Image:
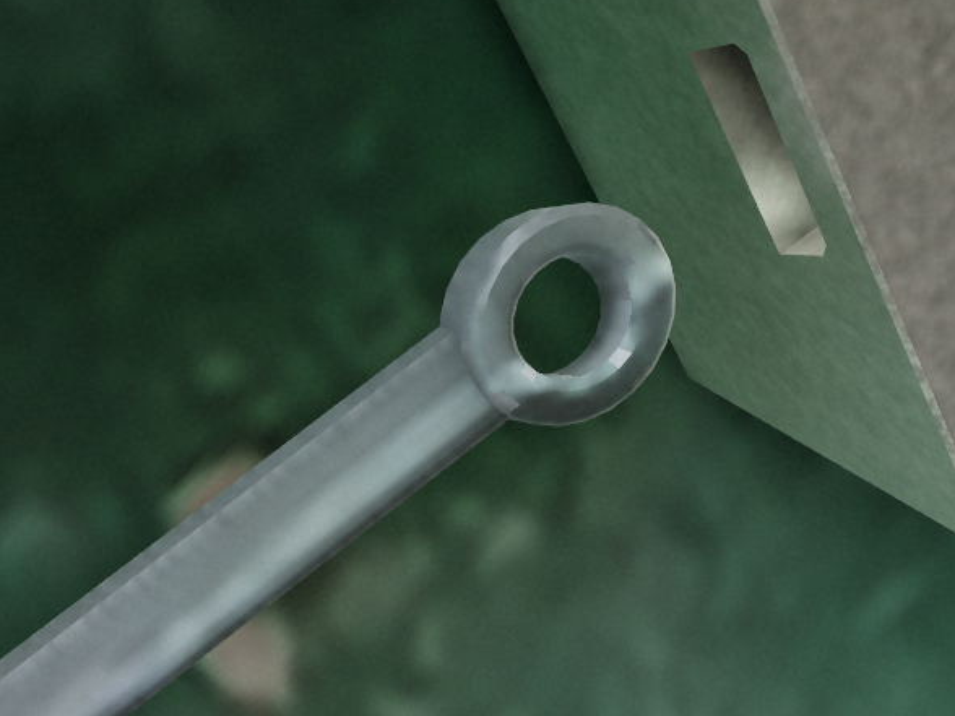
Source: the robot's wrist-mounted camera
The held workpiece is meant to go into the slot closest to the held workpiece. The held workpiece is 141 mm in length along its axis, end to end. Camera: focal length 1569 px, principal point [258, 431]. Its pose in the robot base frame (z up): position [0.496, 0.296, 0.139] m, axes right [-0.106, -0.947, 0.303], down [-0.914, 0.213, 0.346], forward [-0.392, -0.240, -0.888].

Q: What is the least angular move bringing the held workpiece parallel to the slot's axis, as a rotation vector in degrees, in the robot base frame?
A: [1, 0, -1]

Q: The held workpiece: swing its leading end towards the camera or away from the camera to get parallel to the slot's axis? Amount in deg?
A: Away, 1°

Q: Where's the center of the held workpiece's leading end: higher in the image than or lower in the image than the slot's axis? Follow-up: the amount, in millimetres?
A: Lower, 0.5 mm

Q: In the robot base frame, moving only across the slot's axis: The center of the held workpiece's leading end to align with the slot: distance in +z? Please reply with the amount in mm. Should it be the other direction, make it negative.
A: 4.6

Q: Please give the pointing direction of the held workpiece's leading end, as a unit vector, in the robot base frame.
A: [0.46, -0.89, 0.01]

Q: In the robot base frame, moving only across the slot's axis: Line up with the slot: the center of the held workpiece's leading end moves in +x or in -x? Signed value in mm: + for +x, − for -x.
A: 2.9

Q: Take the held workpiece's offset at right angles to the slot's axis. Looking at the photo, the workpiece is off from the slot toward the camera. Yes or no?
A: No

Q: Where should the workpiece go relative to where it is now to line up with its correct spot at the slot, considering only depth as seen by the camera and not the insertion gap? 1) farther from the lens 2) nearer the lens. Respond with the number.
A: 2

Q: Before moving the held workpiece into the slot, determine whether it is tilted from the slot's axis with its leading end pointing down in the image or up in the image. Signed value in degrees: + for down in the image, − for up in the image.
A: -1
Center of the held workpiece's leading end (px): [651, 246]
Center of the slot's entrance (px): [762, 157]
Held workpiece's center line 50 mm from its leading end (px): [147, 629]
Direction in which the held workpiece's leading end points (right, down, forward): [0.80, -0.60, 0.02]
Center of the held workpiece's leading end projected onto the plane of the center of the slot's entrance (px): [743, 179]
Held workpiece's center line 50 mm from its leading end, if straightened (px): [140, 622]
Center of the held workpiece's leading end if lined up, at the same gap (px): [666, 227]
